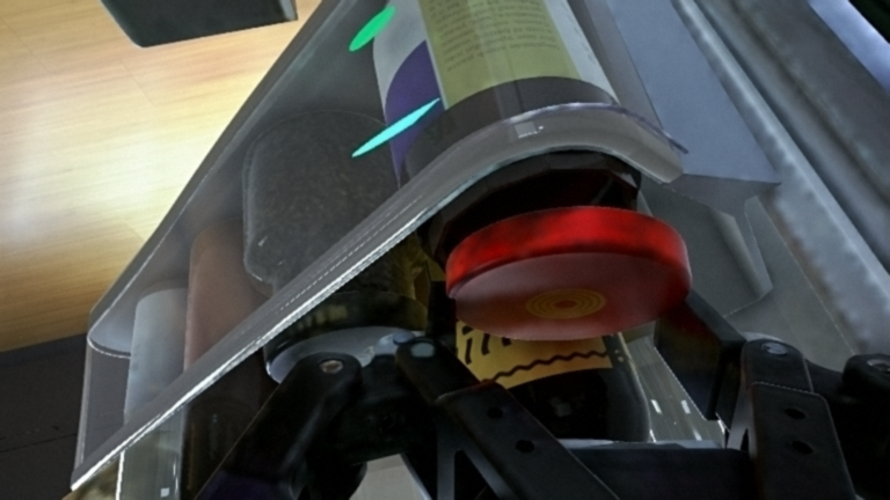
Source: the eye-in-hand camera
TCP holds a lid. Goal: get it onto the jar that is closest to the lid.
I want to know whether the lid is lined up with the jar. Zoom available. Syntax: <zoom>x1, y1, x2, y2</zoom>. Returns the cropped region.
<zoom>340, 0, 750, 410</zoom>
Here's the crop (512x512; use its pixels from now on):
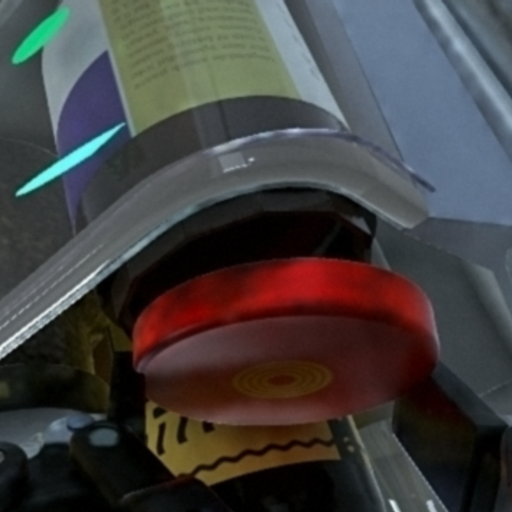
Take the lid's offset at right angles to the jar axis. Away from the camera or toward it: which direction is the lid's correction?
Toward the camera.
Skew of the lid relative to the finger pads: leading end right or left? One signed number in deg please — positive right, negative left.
0
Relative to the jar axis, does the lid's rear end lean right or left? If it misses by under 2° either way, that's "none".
left
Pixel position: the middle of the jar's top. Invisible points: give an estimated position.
(246, 297)
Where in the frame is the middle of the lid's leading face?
(276, 334)
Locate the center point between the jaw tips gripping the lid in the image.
(263, 381)
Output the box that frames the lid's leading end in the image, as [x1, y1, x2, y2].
[132, 256, 430, 387]
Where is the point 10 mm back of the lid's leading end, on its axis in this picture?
(281, 376)
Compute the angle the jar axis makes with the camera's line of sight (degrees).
61
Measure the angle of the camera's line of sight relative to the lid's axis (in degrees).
65
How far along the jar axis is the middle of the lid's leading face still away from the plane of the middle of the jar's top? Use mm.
7.6 mm
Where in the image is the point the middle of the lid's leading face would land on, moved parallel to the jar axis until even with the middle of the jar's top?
(266, 305)
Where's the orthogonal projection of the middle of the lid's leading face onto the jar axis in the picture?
(256, 326)
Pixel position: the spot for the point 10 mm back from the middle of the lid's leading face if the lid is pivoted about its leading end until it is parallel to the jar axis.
(291, 374)
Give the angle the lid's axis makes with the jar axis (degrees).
13
